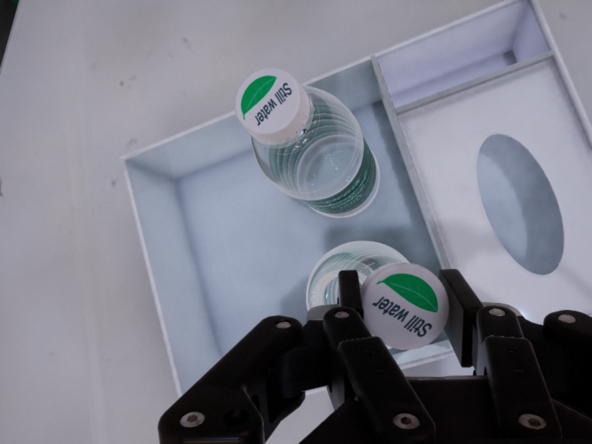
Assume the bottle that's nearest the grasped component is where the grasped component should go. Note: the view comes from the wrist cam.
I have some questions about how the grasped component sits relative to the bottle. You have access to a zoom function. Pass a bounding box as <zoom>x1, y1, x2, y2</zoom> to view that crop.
<zoom>230, 94, 580, 444</zoom>
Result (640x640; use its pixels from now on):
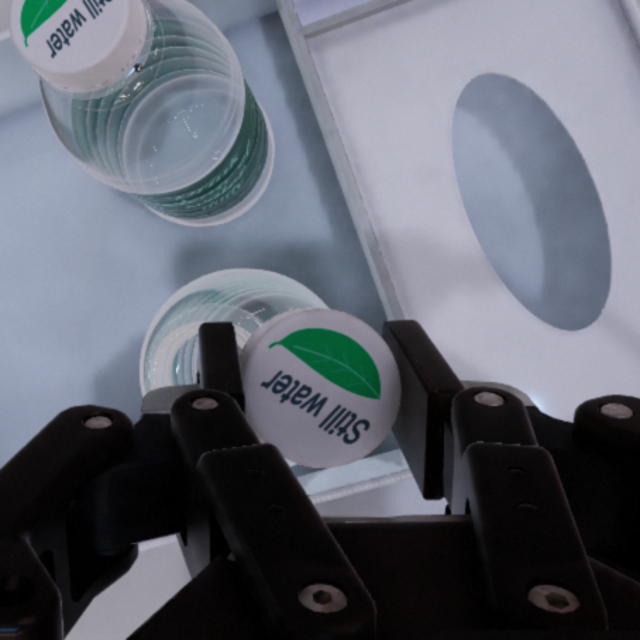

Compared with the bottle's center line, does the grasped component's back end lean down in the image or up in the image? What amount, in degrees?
Down, 1°

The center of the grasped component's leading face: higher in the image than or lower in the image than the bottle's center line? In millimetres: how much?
Lower, 1.3 mm

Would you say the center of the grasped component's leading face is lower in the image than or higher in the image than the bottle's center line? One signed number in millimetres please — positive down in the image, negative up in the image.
1.3

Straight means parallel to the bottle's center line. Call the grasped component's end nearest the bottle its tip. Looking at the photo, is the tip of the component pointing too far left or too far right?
It's pointing too far left.

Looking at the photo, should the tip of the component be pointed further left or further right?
It should be pointed further right.
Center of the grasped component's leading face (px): (310, 384)
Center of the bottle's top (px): (203, 376)
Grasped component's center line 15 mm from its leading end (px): (322, 387)
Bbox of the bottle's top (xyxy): [148, 320, 258, 433]
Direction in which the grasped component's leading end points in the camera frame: [0.04, 0.11, 0.99]

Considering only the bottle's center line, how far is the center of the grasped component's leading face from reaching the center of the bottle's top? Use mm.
Hard to tell when looking along the axis: roughly 0 to 14 mm. A side view would settle it.
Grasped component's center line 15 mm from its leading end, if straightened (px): (305, 386)
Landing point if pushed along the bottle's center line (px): (312, 383)
